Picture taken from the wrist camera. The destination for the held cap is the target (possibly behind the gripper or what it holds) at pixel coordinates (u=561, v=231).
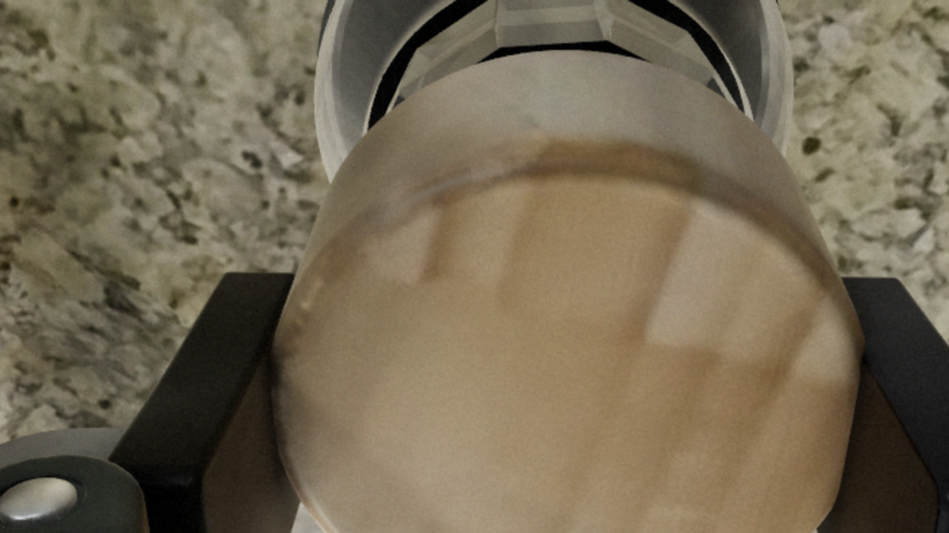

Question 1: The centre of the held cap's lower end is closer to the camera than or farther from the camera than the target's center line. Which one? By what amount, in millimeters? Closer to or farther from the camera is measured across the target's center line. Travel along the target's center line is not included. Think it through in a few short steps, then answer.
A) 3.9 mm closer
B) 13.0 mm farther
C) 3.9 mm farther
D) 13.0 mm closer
Leading end at (559, 288), target at (561, 231)
Gap along the axis ≈ 5.7 mm
Pushed straight on, it lands at (557, 266)
Its miss has a component of 35.2 px farther from the camera
Scale that way ≈ 9.08 px/mm
Offset = 35.2 / 9.08 = 3.9 mm
Final answer: C
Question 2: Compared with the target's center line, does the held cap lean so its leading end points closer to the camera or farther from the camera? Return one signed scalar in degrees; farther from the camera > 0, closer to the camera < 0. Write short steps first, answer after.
If it were straight, the held cap would be seen about 23° from end-on
It's seen about 31° from end-on
Its tail end leans 31 - 23 = 8° farther from the camera, so its leading end points closer to the camera
Final answer: -8
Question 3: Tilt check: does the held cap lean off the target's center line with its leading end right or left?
Right
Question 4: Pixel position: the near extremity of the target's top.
(544, 18)
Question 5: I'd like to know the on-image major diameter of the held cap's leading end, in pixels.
504 px
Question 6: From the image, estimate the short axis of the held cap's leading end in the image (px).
433 px
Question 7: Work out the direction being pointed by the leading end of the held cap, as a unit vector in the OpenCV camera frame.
[0.07, -0.51, 0.86]
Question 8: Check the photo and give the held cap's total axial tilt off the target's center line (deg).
8°
